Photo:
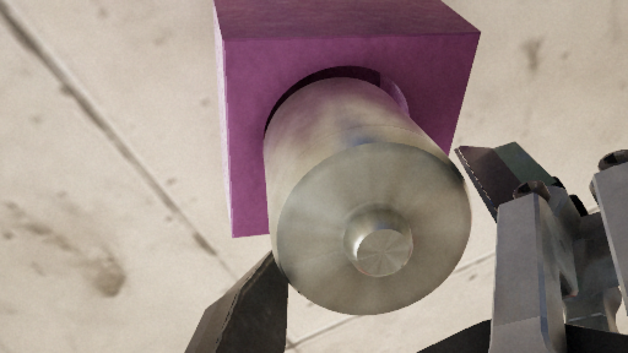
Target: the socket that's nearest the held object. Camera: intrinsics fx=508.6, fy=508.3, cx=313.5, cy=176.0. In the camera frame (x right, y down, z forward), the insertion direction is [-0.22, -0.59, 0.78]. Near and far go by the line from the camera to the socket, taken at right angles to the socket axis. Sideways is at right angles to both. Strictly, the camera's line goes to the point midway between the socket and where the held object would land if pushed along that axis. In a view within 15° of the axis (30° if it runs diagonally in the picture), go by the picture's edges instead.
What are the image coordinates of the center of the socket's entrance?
[337, 135]
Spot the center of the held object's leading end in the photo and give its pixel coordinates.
[337, 150]
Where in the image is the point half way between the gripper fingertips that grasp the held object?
[366, 206]
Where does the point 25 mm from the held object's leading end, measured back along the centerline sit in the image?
[348, 175]
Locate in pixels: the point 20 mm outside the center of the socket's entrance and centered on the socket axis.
[351, 163]
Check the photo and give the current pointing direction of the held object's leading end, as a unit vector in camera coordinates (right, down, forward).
[-0.11, -0.40, 0.91]
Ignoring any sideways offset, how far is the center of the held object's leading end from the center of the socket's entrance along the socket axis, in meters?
0.010 m
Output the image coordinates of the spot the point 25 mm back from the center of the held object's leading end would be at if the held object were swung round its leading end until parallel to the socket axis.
[355, 188]
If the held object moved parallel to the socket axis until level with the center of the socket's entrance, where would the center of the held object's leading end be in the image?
[331, 137]
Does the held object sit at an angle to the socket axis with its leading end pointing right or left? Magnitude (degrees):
0 deg
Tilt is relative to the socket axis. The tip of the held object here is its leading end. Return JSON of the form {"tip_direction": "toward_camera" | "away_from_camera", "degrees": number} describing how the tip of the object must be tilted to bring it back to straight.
{"tip_direction": "toward_camera", "degrees": 15}
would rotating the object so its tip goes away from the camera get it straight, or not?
no
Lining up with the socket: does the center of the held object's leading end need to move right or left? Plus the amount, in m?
0.003 m right
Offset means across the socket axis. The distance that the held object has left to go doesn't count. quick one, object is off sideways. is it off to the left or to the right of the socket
to the left
